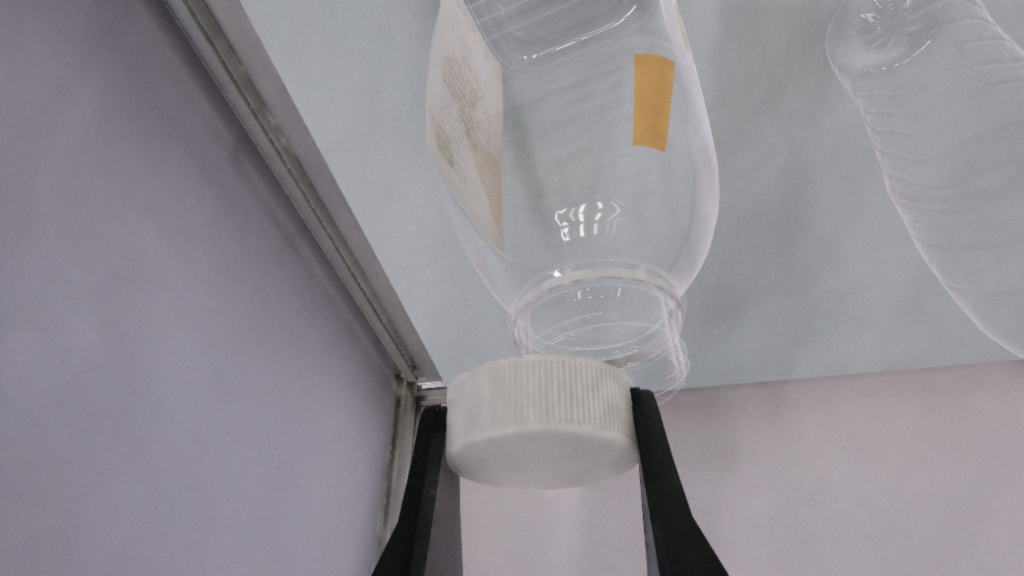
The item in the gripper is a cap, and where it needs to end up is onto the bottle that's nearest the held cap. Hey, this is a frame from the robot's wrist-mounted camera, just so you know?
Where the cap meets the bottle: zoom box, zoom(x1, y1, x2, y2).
zoom(280, 16, 840, 576)
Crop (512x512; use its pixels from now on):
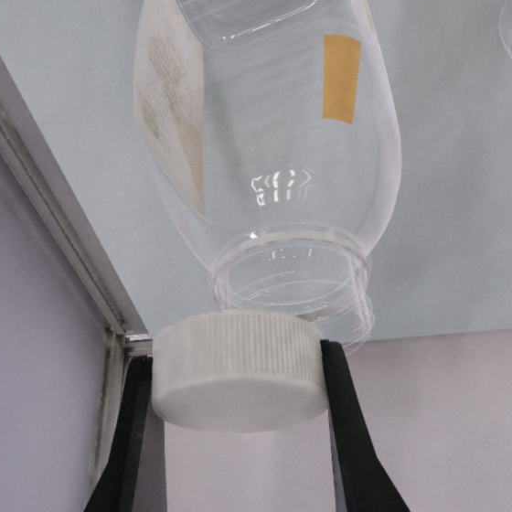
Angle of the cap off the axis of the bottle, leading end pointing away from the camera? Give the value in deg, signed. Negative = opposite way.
-3
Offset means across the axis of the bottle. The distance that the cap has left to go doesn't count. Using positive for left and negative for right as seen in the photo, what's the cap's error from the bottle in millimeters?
+14.8 mm
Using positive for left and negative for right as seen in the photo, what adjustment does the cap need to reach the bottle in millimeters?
-14.8 mm
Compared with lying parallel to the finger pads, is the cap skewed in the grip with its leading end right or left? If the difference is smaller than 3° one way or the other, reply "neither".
neither
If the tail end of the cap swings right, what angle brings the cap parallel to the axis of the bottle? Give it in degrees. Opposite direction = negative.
1
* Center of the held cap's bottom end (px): (238, 347)
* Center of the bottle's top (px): (296, 337)
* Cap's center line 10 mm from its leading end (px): (239, 386)
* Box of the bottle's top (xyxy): [224, 299, 371, 368]
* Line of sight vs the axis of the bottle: 63°
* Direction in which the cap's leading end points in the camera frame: [-0.01, -0.83, 0.56]
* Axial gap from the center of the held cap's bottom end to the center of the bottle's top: 2.2 mm
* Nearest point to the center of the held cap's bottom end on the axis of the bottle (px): (297, 345)
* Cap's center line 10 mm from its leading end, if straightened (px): (239, 385)
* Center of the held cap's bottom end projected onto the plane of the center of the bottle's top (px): (237, 339)
